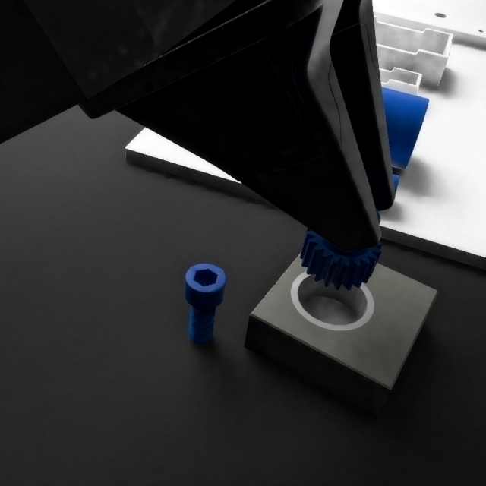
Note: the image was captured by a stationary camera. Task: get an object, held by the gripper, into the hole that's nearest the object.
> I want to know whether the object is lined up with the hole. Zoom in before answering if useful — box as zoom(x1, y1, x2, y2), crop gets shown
zoom(260, 210, 430, 380)
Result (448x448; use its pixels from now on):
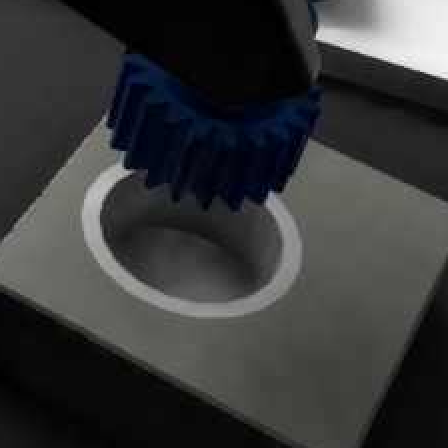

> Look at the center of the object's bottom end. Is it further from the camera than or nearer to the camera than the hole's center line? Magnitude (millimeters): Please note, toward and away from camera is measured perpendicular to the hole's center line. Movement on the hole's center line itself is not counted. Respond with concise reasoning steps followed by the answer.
Leading end at (200, 138), hole at (191, 230)
Gap along the axis ≈ 19.4 mm
Pushed straight in, it lands at (166, 251)
Its miss has a component of 27.5 px nearer to the camera
Scale that way ≈ 5.77 px/mm
Offset = 27.5 / 5.77 = 4.8 mm
Answer: nearer, 4.8 mm
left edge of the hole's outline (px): (102, 202)
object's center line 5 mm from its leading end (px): (211, 107)
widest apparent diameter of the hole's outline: 189 px
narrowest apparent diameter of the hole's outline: 132 px
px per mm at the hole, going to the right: 8.1
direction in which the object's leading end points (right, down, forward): [-0.14, 0.72, 0.68]
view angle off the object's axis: 47 degrees
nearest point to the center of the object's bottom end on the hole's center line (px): (226, 118)
